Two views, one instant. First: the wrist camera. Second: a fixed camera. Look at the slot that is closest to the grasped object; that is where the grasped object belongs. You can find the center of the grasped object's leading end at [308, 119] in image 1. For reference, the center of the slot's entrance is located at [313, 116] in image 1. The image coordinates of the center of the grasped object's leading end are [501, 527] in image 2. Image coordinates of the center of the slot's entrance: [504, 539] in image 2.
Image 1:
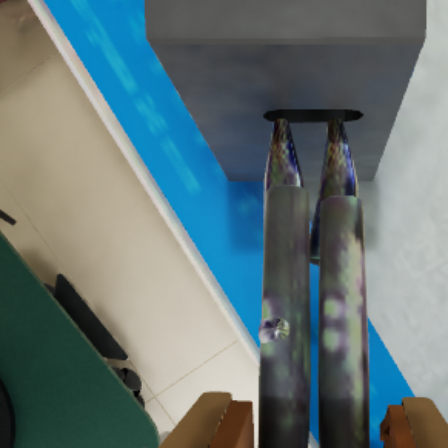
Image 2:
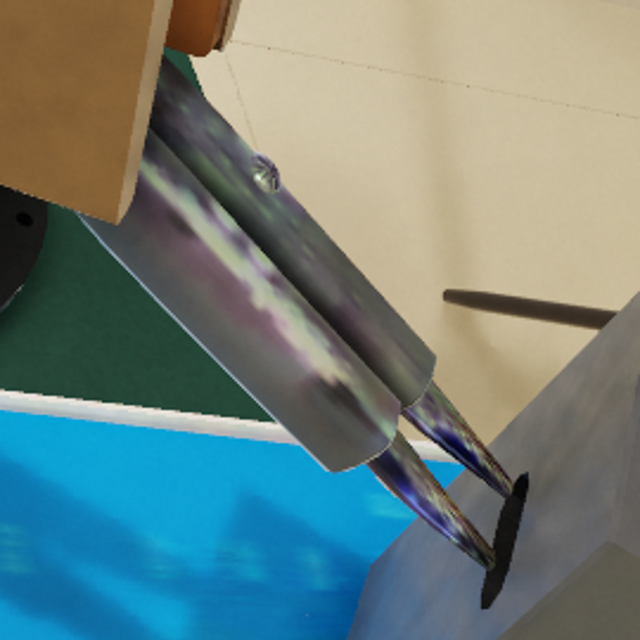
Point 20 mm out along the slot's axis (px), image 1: [313, 228]
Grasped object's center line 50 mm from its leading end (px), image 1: [308, 387]
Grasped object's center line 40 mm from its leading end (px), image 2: [230, 239]
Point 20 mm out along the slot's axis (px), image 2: [329, 433]
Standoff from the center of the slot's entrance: 0.8 mm
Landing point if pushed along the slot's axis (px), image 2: [508, 531]
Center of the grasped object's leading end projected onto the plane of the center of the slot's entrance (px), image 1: [308, 115]
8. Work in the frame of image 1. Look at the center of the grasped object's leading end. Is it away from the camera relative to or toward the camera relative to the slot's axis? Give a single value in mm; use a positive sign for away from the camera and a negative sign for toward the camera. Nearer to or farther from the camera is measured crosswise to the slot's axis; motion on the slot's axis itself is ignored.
-0.4
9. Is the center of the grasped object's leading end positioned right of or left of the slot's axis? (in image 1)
Left
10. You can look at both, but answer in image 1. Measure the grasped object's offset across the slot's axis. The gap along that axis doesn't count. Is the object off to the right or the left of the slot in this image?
The left
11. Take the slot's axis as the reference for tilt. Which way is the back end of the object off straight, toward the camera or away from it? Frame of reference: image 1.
Toward the camera, by 18.9°.
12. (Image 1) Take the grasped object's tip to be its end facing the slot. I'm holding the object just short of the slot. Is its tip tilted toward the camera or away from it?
Away from the camera.
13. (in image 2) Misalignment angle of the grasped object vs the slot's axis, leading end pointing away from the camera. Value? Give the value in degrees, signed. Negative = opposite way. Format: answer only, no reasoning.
+13.2
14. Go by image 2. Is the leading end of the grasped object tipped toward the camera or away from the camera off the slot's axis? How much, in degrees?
Away, 13.2 deg
